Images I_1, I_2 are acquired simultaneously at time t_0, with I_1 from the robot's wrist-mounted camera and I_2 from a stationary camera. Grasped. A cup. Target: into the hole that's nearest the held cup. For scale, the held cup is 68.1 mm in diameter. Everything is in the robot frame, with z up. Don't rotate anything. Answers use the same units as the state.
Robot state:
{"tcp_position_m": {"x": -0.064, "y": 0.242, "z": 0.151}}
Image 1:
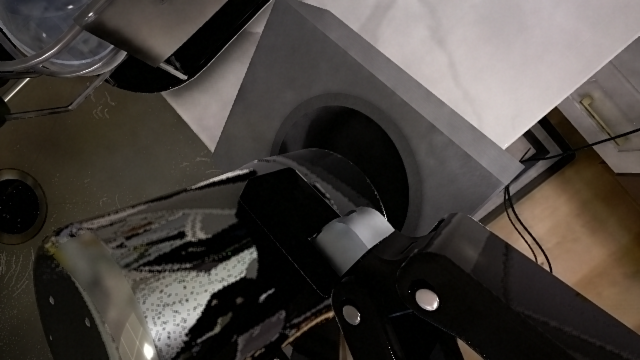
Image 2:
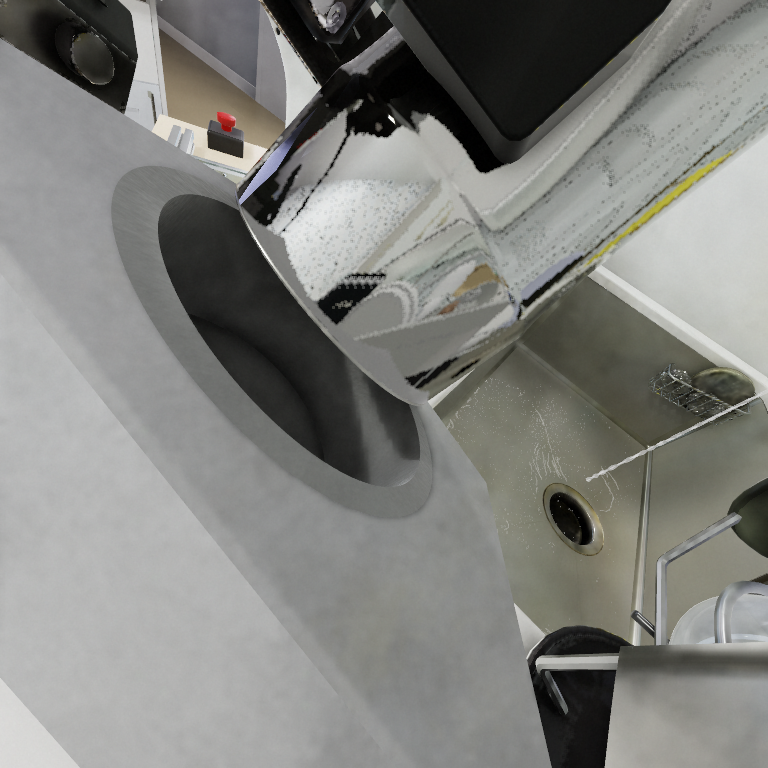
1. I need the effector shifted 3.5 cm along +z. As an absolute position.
{"x": -0.064, "y": 0.242, "z": 0.186}
